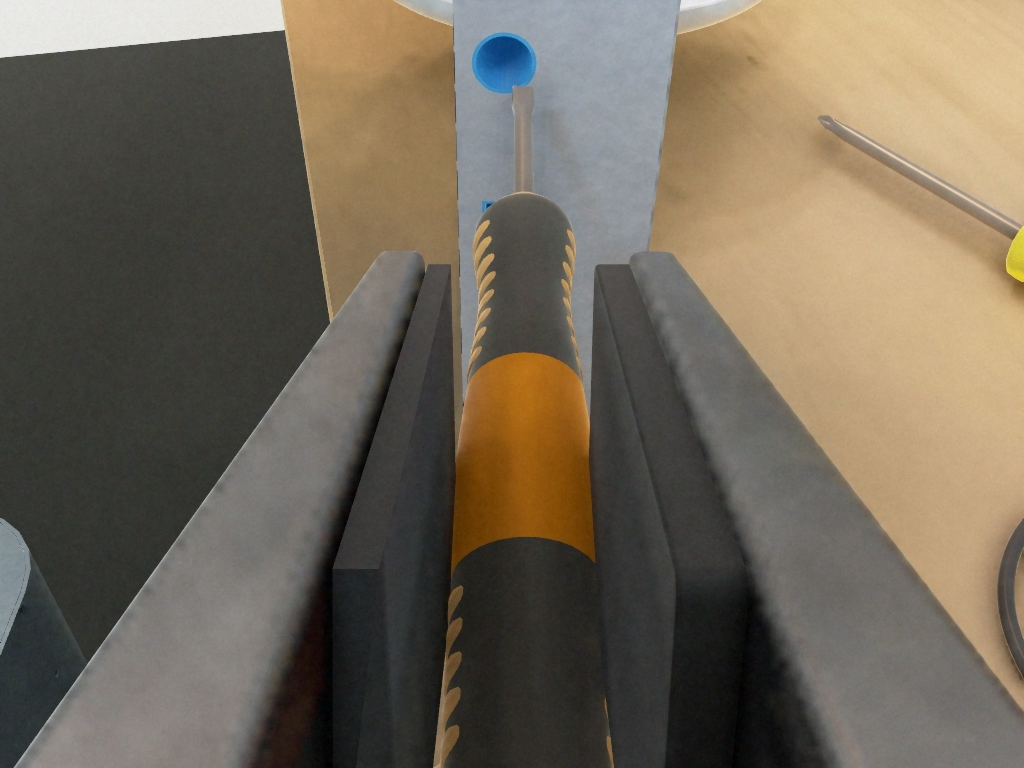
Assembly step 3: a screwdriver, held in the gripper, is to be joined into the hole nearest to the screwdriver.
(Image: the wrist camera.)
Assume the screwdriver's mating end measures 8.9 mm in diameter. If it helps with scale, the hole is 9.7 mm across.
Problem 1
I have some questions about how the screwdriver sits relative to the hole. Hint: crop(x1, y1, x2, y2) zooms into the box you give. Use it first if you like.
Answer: crop(400, 0, 680, 280)
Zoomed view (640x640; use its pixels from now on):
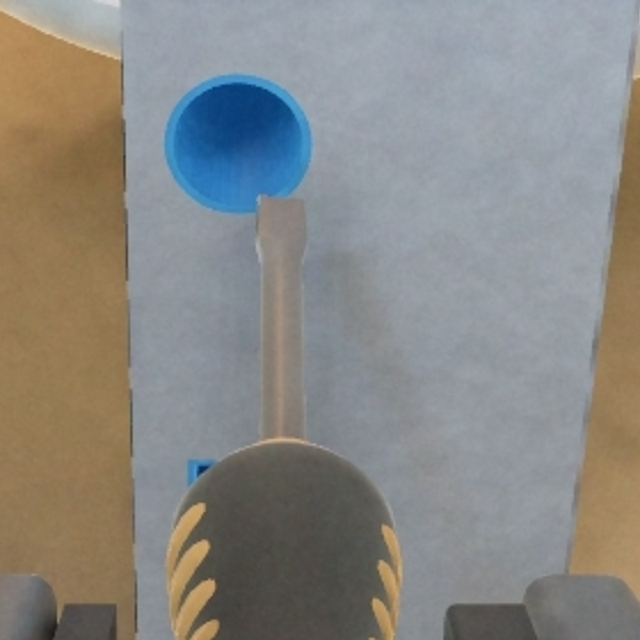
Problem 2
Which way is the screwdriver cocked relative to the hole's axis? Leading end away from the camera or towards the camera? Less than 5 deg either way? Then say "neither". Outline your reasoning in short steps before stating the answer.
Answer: Leading end at (281, 201)
50 mm back along its center line: (286, 624)
If it were straight, that would be at (277, 636)
The difference has a component of 12.2 px towards the camera
At about 14.93 px/mm, that's 12.2 / 14.93 = 0.8 mm
Its rear end leans asin(0.8 / 50) = 1° that way, so its leading end points away from the camera
Answer: neither
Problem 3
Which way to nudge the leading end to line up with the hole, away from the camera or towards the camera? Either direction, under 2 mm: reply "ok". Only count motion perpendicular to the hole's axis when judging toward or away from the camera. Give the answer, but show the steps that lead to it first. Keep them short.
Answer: Leading end at (281, 201), hole at (238, 145)
Gap along the axis ≈ 14.3 mm
Pushed straight in, it lands at (282, 111)
Its miss has a component of 35.3 px towards the camera
Scale that way ≈ 12.75 px/mm
Offset = 35.3 / 12.75 = 2.8 mm
Answer: away
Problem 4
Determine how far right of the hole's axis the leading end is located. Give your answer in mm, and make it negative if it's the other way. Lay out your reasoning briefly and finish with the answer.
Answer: Leading end at (281, 201), hole at (238, 145)
Gap along the axis ≈ 14.3 mm
Pushed straight in, it lands at (282, 111)
Its miss has a component of 43.1 px right
Scale that way ≈ 13.43 px/mm
Offset = 43.1 / 13.43 = 3.2 mm
Answer: 3.2
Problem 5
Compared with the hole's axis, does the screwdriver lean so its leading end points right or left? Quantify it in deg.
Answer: 1 deg left
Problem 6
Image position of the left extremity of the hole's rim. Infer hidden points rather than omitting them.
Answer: (173, 143)
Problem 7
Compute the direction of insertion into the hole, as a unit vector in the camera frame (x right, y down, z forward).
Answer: [0.01, -0.68, 0.73]
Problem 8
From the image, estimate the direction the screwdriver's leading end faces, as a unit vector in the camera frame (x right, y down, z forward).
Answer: [0.00, -0.67, 0.74]
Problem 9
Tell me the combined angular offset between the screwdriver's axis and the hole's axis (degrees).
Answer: 1
